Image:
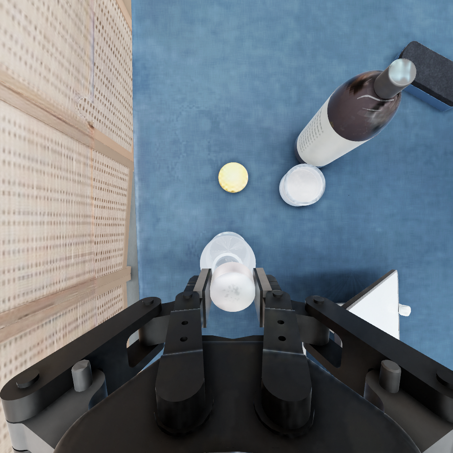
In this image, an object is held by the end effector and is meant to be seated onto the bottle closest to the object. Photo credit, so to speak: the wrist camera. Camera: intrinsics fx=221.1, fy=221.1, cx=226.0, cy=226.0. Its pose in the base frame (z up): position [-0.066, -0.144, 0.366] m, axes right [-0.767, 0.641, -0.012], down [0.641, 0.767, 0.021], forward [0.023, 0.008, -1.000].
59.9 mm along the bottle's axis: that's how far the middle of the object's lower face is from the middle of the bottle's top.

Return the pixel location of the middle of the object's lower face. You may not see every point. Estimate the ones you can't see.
(232, 281)
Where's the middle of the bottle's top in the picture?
(227, 268)
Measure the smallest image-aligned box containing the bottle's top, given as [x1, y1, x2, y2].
[211, 252, 243, 284]
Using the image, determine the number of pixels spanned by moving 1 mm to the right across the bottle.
1.0
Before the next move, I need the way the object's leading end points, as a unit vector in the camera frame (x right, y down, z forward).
[0.01, -0.28, 0.96]
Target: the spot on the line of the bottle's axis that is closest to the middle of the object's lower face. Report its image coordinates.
(227, 286)
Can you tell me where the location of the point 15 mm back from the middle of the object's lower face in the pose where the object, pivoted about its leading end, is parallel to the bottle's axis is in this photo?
(232, 287)
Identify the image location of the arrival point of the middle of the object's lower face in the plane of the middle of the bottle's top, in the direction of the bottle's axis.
(231, 264)
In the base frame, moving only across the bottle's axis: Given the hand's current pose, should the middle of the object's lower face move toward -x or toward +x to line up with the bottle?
+x
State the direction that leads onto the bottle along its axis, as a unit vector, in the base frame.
[0.00, 0.00, -1.00]
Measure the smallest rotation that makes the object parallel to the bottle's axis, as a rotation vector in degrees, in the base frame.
[11, -10, 0]
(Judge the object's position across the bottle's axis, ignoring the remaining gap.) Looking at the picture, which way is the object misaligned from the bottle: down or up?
Up
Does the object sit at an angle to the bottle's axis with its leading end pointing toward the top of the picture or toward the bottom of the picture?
Up
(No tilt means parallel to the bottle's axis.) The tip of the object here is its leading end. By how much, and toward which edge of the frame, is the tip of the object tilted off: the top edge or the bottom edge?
15.1° toward the top edge
